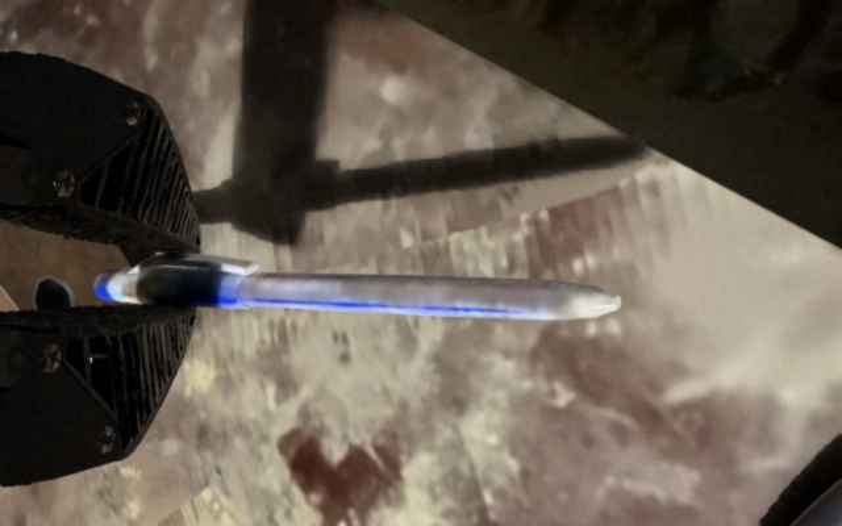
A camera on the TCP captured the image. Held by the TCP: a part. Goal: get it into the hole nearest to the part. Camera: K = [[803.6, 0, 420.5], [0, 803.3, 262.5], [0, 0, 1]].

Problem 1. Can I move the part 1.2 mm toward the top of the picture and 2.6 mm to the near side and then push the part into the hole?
No. Swing the part's tail end 13 deg toward the top of the picture and 11 deg to the far side, pivoting on its leading end. Then make that move, and push it straight in.
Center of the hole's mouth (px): [54, 298]
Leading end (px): [105, 283]
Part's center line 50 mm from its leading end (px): [225, 288]
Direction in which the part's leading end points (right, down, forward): [-0.79, -0.01, 0.61]
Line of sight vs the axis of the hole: 36 deg
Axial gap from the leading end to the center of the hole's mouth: 19.0 mm
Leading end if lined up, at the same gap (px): [96, 282]
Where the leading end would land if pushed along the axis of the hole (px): [63, 299]
